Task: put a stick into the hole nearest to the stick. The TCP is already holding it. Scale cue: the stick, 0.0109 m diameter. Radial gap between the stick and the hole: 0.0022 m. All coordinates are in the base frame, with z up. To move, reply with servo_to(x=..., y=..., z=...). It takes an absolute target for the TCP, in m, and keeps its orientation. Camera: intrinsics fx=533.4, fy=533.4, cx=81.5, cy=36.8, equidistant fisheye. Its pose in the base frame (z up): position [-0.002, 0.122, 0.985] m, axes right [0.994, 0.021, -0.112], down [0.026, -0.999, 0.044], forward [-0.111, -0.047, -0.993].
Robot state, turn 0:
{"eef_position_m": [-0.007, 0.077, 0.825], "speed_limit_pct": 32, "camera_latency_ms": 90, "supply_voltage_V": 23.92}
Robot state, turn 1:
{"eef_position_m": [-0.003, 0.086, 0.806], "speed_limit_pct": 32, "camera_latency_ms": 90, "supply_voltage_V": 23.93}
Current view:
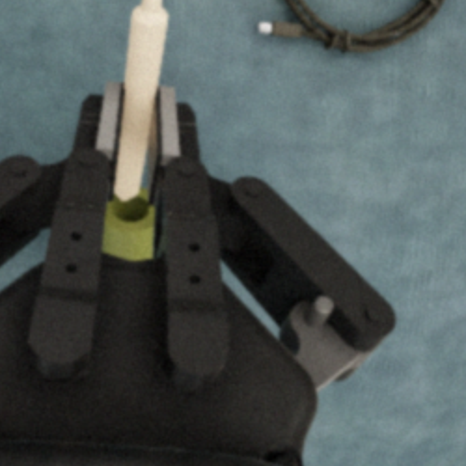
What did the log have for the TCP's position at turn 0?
[-0.007, 0.077, 0.825]
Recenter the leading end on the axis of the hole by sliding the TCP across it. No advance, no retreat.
servo_to(x=0.000, y=0.084, z=0.809)
